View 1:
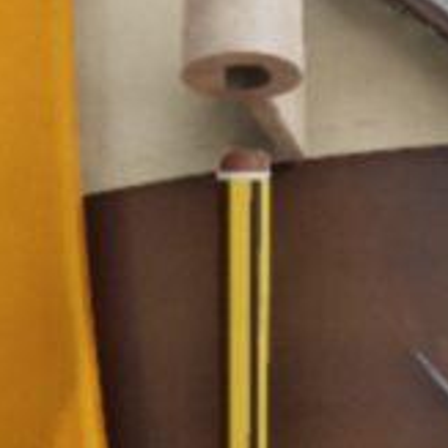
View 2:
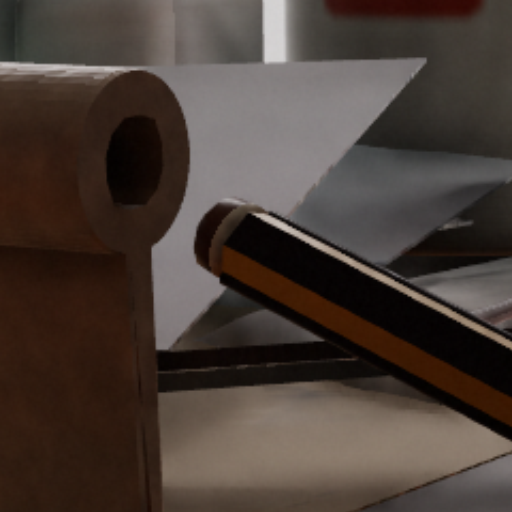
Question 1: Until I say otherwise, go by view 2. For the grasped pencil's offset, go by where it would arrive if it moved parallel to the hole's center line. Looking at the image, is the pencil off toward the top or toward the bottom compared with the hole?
It's off toward the bottom of the image.
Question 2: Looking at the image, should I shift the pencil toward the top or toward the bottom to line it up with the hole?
Shift it toward the top of the image.
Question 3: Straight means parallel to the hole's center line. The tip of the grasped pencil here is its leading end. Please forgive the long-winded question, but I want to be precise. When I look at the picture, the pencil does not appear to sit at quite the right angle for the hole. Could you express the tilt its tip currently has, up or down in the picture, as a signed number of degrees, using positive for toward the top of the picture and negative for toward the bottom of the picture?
+19°
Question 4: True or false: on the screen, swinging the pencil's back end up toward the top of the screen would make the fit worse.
False
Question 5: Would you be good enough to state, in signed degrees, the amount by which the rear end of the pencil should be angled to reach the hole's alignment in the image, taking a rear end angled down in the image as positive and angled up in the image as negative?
-19°
